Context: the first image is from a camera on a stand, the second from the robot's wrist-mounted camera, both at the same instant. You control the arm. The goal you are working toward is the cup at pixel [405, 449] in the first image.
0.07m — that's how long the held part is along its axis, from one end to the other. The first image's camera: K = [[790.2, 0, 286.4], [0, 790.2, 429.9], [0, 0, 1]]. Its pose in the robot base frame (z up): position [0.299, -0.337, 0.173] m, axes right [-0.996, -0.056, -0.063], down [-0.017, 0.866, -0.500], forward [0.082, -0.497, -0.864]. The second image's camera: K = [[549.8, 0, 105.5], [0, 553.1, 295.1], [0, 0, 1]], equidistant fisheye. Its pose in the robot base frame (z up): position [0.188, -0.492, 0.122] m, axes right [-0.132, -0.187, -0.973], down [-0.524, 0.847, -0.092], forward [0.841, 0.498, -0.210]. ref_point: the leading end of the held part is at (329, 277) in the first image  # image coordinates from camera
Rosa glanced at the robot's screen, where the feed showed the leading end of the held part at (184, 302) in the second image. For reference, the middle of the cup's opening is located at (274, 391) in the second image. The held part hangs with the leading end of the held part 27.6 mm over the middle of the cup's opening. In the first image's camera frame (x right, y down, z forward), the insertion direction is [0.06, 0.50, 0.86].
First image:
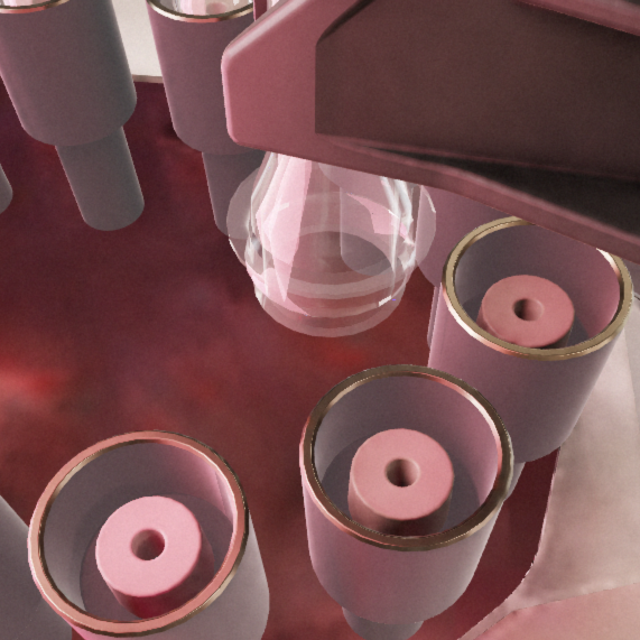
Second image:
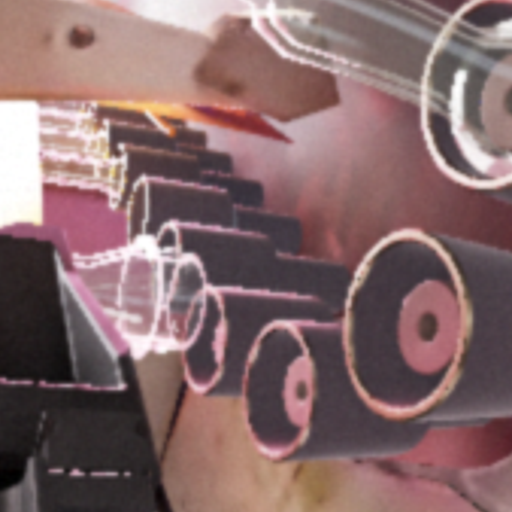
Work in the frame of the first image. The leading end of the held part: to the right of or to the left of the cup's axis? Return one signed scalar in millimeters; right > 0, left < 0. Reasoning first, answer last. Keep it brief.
Leading end at (329, 277), cup at (405, 449)
Gap along the axis ≈ 27.6 mm
Pushed straight in, it lands at (331, 372)
Its miss has a component of 77.4 px left
Scale that way ≈ 5.3 px/mm
Offset = 77.4 / 5.3 = 14.6 mm
Answer: -14.6
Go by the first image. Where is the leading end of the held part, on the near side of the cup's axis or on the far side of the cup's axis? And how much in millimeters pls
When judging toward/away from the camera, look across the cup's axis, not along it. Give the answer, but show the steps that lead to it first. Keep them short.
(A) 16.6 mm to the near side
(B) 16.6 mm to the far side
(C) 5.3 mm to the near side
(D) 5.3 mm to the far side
The first image: leading end at (329, 277), cup at (405, 449)
The second image: leading end at (184, 302), cup at (274, 391)
Let g be the gap along the axis, d the offset away from the first image's camera, and s the offset to the right in the first image
s ≈ -14.6 mm
In the first image it looks 26.5 mm out along the axis: 0.48 g + 0.87 d + 0.09 s = 26.5
In the second image it looks 23.8 mm out along the axis: 0.86 g - 0.34 d - 0.37 s = 23.8
Solving: g = 27.9 mm, d = 16.6 mm
Answer: B
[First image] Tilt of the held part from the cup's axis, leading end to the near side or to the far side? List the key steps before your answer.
If it were straight, the held part would be seen about 41° from end-on
It's seen about 43° from end-on
Its rear end leans 43 - 41 = 2° to the far side, so its leading end points to the near side
Answer: Near side
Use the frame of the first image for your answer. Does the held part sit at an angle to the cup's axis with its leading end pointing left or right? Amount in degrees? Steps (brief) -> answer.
Leading end at (329, 277)
20 mm back along its center line: (331, 181)
If it were straight, that would be at (326, 184)
The difference has a component of 4.8 px right
At about 6.95 px/mm, that's 4.8 / 6.95 = 0.7 mm
Its rear end leans asin(0.7 / 20) = 2° that way, so its leading end points left
Answer: 2 deg left
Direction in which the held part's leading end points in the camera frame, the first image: [0.03, 0.53, 0.85]
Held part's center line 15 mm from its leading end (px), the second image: (130, 296)
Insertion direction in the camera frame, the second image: [0.97, 0.09, 0.21]
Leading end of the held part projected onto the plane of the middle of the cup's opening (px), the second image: (276, 310)
